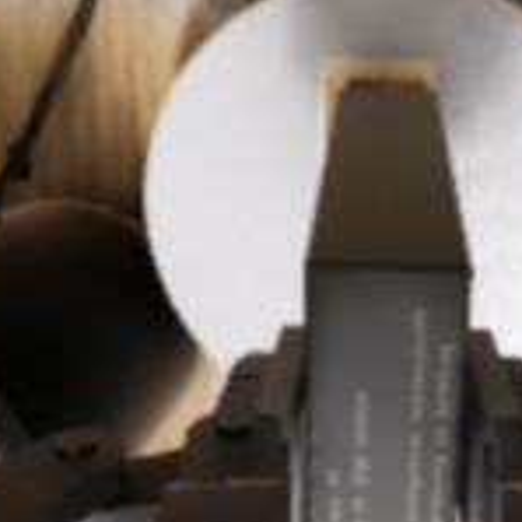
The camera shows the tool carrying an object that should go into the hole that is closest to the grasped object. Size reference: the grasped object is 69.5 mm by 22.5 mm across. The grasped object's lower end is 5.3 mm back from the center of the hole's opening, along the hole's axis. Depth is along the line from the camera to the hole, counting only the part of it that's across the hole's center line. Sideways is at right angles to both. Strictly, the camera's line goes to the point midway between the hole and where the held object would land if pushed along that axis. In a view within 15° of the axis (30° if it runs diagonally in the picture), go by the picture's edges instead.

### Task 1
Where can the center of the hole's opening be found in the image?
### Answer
[375, 223]
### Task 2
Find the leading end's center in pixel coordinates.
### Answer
[383, 230]
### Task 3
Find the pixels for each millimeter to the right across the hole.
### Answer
4.1
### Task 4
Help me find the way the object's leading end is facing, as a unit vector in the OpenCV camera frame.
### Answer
[-0.01, -0.38, 0.93]
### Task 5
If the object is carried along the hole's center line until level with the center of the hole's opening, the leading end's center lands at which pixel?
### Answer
[387, 223]
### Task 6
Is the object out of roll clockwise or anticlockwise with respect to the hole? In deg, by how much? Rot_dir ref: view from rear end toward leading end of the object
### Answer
Clockwise, 1 deg
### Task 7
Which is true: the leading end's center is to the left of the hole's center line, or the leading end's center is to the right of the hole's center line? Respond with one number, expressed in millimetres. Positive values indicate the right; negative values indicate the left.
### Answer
2.6
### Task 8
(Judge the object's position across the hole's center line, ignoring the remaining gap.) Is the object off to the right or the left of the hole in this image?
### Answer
The right
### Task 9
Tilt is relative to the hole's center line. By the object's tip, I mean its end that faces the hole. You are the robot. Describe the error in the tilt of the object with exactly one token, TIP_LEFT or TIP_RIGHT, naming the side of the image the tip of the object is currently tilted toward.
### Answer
TIP_LEFT
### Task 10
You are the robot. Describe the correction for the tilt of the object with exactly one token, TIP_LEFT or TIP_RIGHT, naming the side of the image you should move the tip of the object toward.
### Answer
TIP_RIGHT
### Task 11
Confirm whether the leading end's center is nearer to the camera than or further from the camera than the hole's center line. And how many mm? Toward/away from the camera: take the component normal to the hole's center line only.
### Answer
Nearer, 1.5 mm
